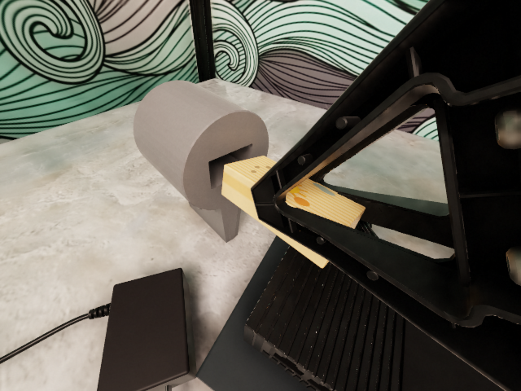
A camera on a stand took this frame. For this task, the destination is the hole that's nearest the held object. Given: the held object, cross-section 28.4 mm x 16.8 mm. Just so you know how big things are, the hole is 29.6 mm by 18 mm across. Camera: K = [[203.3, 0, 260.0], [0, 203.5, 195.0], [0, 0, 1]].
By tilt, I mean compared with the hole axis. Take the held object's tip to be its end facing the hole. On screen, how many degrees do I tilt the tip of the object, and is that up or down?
4°, up
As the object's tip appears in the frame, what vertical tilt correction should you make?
Tip tilted up
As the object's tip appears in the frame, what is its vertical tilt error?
Tip tilted down
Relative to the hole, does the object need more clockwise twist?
No.
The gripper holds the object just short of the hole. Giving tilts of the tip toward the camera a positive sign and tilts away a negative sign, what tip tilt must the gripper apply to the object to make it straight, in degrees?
+2°
